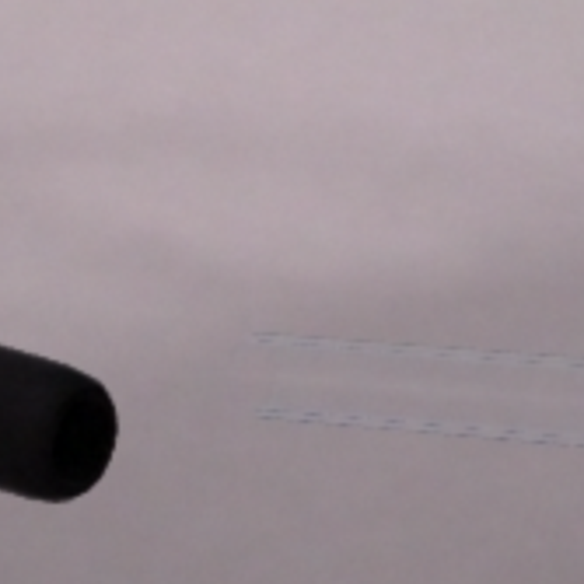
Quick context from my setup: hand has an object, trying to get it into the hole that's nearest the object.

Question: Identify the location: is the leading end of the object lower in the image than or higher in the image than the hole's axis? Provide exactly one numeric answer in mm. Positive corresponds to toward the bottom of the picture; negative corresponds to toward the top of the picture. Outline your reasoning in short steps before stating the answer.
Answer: Leading end at [251, 374], hole at [79, 441]
Gap along the axis ≈ 11.8 mm
Pushed straight in, it lands at [112, 328]
Its miss has a component of 117.2 px toward the top of the picture
Scale that way ≈ 14.83 px/mm
Offset = 117.2 / 14.83 = 7.9 mm
=> -7.9
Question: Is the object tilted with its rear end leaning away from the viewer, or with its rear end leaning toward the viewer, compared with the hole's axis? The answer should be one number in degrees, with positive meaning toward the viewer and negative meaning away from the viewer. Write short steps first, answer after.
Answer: If it were straight, the object would be seen about 57° from end-on
It's seen about 54° from end-on
Its rear end leans 57 - 54 = 3° toward the viewer, so its leading end points away from the viewer
=> +3
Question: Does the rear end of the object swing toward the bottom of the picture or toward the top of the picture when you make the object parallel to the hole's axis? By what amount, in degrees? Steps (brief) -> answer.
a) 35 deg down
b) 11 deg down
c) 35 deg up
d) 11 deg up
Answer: Leading end at [251, 374]
20 mm back along its center line: [503, 395]
If it were straight, that would be at [500, 456]
The difference has a component of 58.6 px toward the top of the picture
At about 15.67 px/mm, that's 58.6 / 15.67 = 3.7 mm
Its rear end leans asin(3.7 / 20) = 11° that way, so its leading end points toward the bottom of the picture
=> b
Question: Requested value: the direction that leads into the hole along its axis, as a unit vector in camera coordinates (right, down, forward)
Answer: [-0.79, -0.25, 0.55]
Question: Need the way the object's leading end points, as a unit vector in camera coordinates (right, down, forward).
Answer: [-0.80, -0.05, 0.59]
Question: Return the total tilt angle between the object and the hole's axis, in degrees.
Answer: 11
